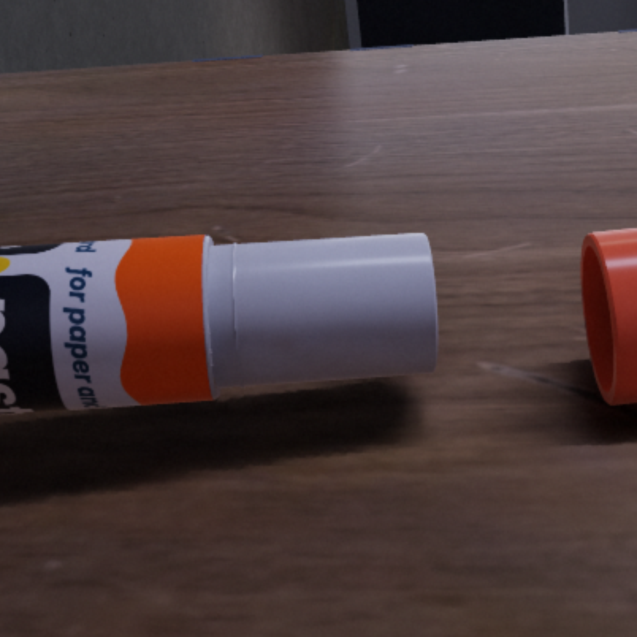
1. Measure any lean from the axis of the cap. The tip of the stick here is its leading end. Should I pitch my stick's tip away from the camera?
No.
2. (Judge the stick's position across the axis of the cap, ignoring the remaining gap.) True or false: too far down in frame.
False
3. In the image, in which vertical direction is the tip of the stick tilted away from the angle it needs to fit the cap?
Down
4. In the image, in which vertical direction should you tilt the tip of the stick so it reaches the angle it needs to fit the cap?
Up
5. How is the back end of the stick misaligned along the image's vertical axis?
Tilted up
